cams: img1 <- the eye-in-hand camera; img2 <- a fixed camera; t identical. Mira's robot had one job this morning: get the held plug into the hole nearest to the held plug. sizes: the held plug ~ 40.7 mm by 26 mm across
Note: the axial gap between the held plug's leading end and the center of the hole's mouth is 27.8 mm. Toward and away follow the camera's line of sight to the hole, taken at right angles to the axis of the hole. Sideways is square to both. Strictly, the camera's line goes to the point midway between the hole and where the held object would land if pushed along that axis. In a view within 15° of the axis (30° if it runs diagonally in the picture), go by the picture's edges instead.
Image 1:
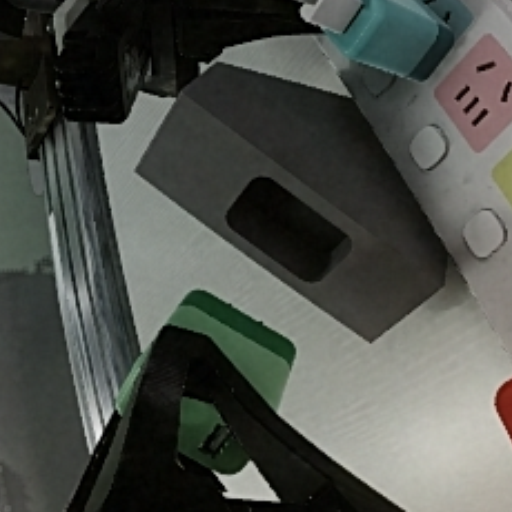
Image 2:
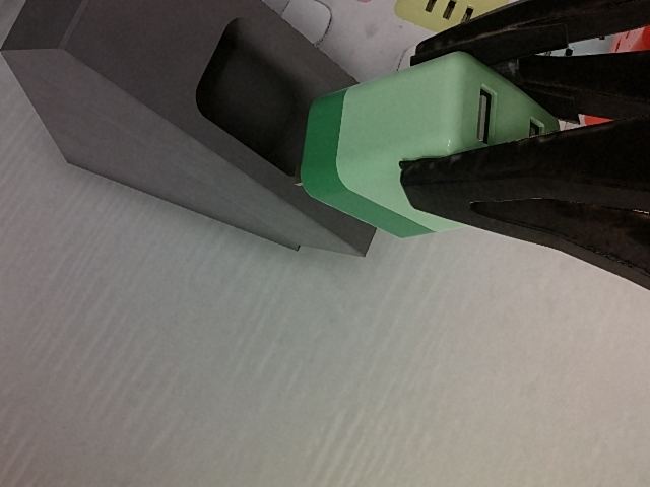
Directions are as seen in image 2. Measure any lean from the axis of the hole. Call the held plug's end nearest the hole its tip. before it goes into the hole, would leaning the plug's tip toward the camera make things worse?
yes
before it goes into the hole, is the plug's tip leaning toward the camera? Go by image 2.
yes
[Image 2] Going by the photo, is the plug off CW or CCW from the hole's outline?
It's off 7.8° CCW.
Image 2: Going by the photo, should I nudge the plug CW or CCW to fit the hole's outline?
Nudge it 7.8° CW.
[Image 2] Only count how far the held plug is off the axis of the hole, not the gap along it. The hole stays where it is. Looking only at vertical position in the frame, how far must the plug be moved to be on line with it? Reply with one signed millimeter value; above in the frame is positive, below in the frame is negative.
+21.3 mm
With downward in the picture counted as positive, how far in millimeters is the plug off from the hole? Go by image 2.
+21.3 mm
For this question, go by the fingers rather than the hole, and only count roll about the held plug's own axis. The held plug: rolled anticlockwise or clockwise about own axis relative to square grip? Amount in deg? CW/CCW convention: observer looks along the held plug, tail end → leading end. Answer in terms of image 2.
Anticlockwise, 2.5°
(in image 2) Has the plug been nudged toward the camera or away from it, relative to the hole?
Toward it
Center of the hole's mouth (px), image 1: [287, 232]
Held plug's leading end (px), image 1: [243, 317]
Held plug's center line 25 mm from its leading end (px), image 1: [223, 354]
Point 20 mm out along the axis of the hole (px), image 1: [270, 264]
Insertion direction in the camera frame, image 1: [0.32, -0.43, 0.84]
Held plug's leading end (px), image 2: [314, 182]
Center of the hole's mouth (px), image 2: [269, 99]
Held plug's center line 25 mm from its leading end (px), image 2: [386, 164]
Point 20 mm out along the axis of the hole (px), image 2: [315, 100]
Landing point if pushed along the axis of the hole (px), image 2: [248, 175]
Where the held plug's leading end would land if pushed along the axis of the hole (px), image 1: [267, 270]
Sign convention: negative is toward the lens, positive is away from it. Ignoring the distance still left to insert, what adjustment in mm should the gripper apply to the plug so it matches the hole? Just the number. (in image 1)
-21.9
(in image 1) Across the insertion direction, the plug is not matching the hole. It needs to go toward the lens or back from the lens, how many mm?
Toward the lens, 21.9 mm.
